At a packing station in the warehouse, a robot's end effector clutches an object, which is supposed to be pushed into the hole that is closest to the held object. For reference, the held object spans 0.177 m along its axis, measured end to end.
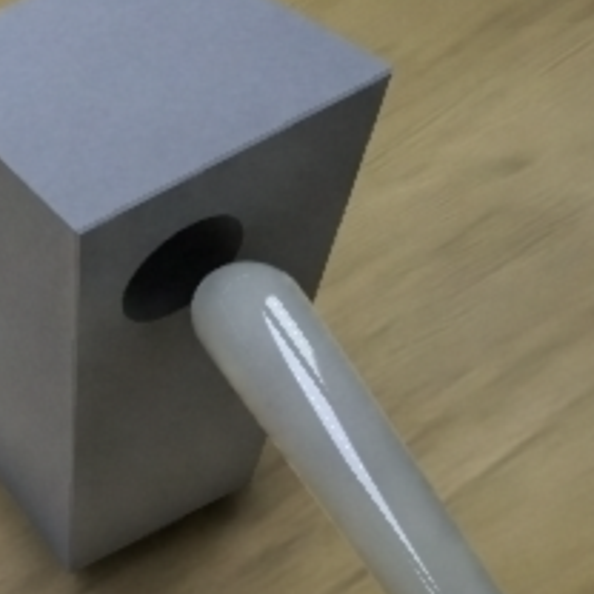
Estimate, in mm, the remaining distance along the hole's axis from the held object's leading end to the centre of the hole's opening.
2.5 mm
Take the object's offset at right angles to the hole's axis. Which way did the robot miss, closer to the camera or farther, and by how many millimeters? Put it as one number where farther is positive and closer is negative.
+3.4 mm
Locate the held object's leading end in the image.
x=220, y=273
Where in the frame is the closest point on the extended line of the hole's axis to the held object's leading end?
x=193, y=281
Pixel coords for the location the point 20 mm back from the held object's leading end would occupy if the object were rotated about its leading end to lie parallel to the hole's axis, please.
x=329, y=369
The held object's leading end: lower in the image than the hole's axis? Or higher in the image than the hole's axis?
higher
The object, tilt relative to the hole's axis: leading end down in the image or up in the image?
up
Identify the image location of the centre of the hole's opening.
x=182, y=271
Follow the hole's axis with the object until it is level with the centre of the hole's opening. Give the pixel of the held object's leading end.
x=208, y=263
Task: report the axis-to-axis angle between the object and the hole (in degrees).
11
